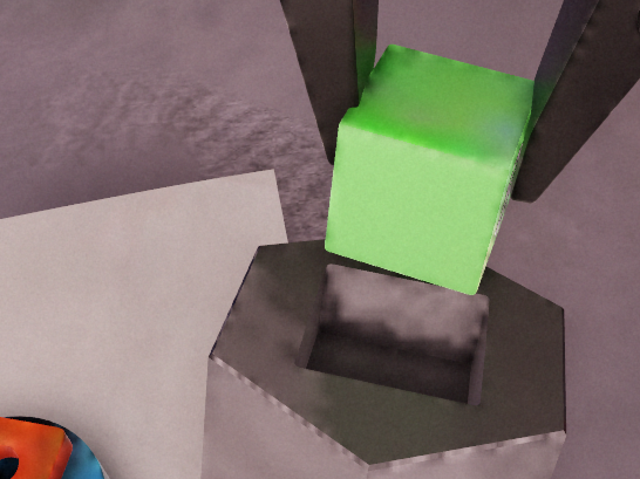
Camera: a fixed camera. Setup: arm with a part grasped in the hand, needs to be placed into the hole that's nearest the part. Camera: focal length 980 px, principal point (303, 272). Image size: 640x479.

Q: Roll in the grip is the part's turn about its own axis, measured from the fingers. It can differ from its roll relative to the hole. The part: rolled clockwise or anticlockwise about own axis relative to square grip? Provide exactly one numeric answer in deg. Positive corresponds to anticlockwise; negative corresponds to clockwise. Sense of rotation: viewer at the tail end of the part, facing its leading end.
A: -8
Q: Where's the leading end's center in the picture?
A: (418, 227)
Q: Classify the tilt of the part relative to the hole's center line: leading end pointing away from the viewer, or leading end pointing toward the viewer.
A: Away
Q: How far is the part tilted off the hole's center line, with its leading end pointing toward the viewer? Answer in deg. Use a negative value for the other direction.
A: -8
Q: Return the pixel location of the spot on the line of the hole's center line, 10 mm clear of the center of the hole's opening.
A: (407, 281)
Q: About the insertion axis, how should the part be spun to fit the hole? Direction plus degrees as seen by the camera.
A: CCW 8°
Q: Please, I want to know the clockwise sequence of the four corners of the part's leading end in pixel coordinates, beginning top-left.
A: (370, 165), (507, 205), (474, 298), (322, 252)
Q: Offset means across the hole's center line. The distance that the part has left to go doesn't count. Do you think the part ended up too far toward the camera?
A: No
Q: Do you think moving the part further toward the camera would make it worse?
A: No
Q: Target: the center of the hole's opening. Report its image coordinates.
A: (397, 329)
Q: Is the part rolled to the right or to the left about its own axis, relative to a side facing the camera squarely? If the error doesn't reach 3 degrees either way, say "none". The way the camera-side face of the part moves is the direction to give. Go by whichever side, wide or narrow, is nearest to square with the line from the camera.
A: Left
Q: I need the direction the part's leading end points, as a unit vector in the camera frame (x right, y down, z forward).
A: [-0.07, 0.72, 0.69]
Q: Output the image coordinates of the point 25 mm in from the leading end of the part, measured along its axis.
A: (442, 111)
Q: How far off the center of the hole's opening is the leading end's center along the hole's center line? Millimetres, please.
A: 8.3 mm
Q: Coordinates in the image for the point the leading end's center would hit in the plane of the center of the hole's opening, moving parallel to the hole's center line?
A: (411, 265)
